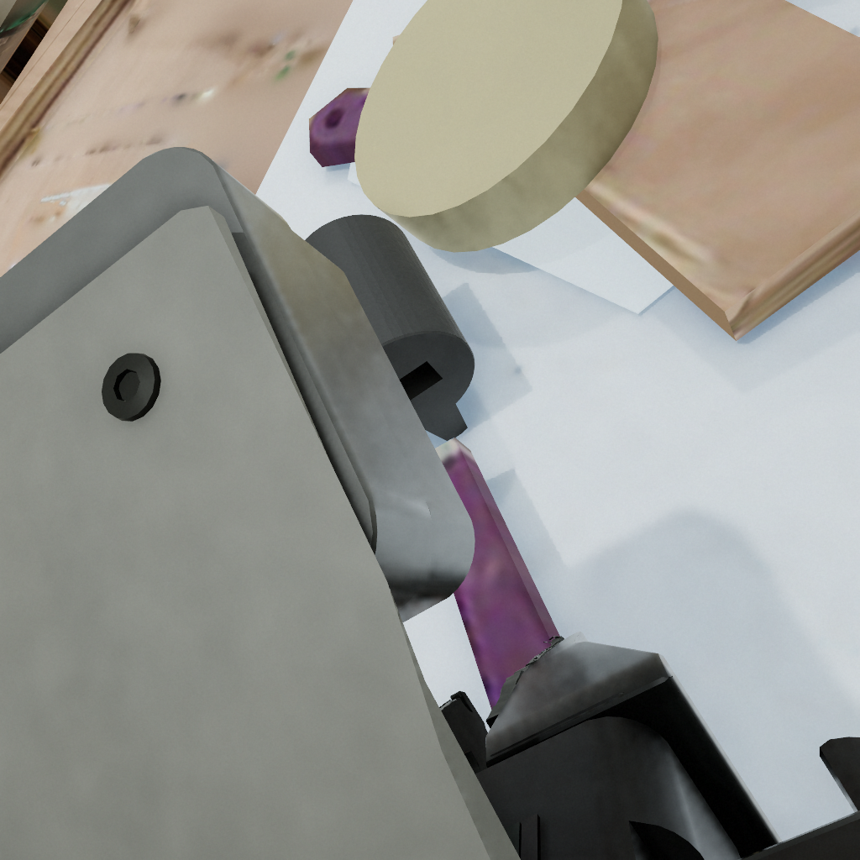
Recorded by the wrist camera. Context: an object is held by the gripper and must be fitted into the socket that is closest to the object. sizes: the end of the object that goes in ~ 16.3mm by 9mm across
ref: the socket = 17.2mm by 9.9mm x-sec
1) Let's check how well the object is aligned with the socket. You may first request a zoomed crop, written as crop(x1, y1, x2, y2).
crop(150, 260, 580, 690)
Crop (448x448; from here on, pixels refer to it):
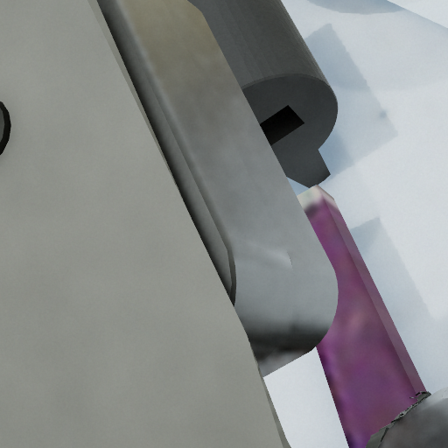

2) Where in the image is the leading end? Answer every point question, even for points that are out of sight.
(302, 202)

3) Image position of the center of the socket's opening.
(268, 132)

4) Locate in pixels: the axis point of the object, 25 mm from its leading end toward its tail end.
(335, 286)

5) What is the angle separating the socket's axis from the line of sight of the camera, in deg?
52

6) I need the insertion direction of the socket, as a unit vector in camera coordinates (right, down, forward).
[-0.36, -0.75, 0.56]

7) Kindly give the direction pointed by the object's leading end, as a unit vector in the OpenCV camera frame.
[-0.30, -0.76, 0.57]

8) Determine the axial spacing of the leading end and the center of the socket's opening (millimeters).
17.6

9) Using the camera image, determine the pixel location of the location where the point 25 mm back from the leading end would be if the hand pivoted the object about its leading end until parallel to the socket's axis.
(341, 284)

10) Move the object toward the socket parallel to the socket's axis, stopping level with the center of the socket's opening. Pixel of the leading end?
(277, 152)

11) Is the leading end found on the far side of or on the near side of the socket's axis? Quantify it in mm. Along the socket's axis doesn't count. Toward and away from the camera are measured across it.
9.3 mm to the far side

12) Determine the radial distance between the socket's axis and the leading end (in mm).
9.3
